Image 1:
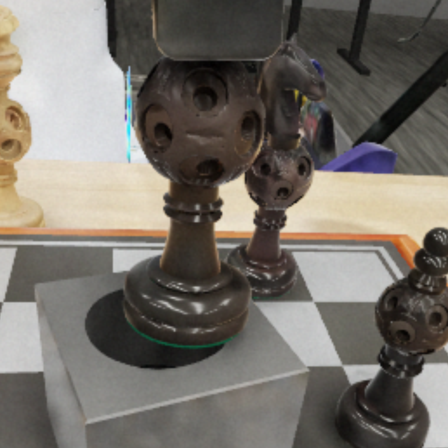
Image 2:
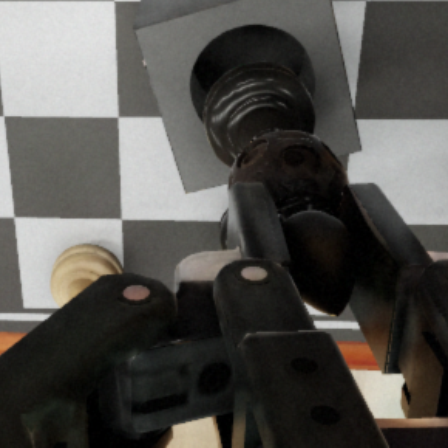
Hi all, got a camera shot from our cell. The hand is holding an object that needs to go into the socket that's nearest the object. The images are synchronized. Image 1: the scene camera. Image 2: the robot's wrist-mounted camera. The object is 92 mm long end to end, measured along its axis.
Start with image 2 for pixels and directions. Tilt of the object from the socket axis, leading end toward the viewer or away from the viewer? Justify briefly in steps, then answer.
If it were straight, the object would be seen about 22° from end-on
It's seen about 25° from end-on
Its tail end leans 25 - 22 = 3° away from the viewer, so its leading end points toward the viewer
Answer: toward

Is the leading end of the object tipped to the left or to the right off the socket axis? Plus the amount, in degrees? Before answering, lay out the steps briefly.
Leading end at [254, 110]
50 mm back along its center line: [288, 201]
If it were straight, that would be at [267, 195]
The difference has a component of 20.6 px to the right
At about 4.64 px/mm, that's 20.6 / 4.64 = 4.4 mm
Its tail end leans asin(4.4 / 50) = 5° that way, so its leading end points to the left
Answer: 5 degrees left

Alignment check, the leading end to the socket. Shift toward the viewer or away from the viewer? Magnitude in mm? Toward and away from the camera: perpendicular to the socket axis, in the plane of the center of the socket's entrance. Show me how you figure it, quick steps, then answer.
Image 2: leading end at [254, 110], socket at [252, 87]
Image 1: leading end at [185, 317], socket at [158, 322]
Let g be the gap along the axis, d the offset away from image 2's camera, and s the offset to the right in image 2
s ≈ -0.4 mm
In image 2 it looks 6.4 mm out along the axis: 0.35 g + 0.94 d = 6.4
In image 1 it looks 1.5 mm out along the axis: 0.8 g + 0.15 d + 0.57 s = 1.5
Solving: g = 0.9 mm, d = 6.5 mm
Answer: 6.5 mm toward

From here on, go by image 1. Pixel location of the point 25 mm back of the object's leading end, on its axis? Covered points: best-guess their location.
[194, 218]

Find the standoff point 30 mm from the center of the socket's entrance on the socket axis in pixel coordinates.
[162, 206]

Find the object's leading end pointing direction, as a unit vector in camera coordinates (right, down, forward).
[-0.11, 0.85, 0.52]

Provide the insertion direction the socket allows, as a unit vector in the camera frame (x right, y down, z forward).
[-0.10, 0.79, 0.60]

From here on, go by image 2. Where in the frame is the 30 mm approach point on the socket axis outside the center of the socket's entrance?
[259, 130]

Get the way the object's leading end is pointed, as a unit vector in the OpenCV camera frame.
[-0.03, -0.49, 0.87]

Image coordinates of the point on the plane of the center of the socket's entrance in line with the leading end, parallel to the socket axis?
[254, 109]

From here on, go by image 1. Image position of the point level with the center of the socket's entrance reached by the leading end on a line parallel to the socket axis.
[185, 320]

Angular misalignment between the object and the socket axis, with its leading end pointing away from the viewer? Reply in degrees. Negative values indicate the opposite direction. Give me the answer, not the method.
-6
